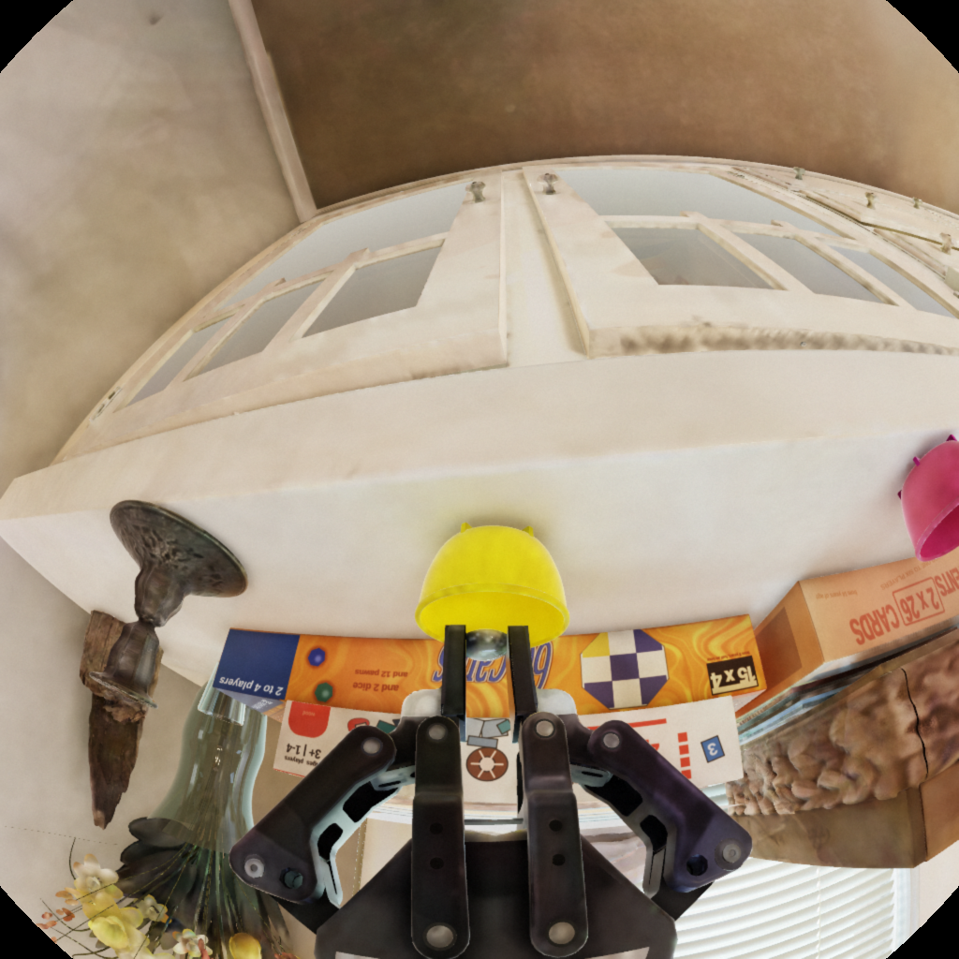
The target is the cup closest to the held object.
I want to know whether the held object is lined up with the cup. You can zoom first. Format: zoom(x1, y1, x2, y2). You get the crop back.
zoom(350, 490, 660, 800)
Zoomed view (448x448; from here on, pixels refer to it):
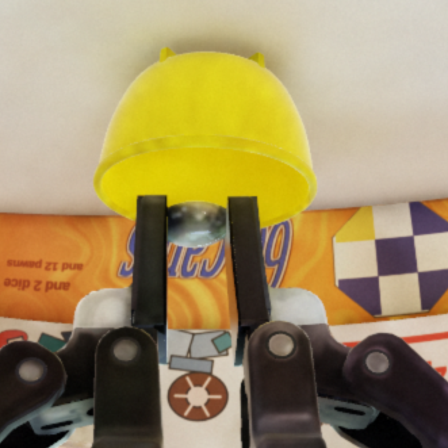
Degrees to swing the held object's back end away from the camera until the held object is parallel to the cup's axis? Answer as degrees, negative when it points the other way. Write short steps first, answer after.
Leading end at x=194, y=212
10 mm back along its center line: x=195, y=246
If it were straight, that would be at x=193, y=248
The difference has a component of 1.4 px toward the camera
At about 1.3 px/mm, that's 1.4 / 1.3 = 1.1 mm
Its back end leans asin(1.1 / 10) = 6° that way, so its leading end points away from the camera
=> 6
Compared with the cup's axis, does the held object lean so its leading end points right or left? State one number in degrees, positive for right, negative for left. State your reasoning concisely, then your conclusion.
Leading end at x=194, y=212
10 mm back along its center line: x=195, y=246
If it were straight, that would be at x=193, y=248
The difference has a component of 2.7 px right
At about 4.03 px/mm, that's 2.7 / 4.03 = 0.7 mm
Its back end leans asin(0.7 / 10) = 4° that way, so its leading end points left
=> -4
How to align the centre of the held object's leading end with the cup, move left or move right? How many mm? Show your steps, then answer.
Leading end at x=194, y=212, cup at x=204, y=195
Gap along the axis ≈ 5.0 mm
Pushed straight in, it lands at x=195, y=195
Its miss has a component of 9.3 px left
Scale that way ≈ 3.84 px/mm
Offset = 9.3 / 3.84 = 2.4 mm
=> Right, 2.4 mm
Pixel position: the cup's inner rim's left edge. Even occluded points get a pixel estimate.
x=101, y=190
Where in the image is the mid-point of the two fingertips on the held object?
x=195, y=220
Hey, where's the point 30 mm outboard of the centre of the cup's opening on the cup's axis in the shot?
x=200, y=306
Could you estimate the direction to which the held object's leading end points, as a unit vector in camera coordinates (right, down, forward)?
[-0.02, -0.65, 0.76]
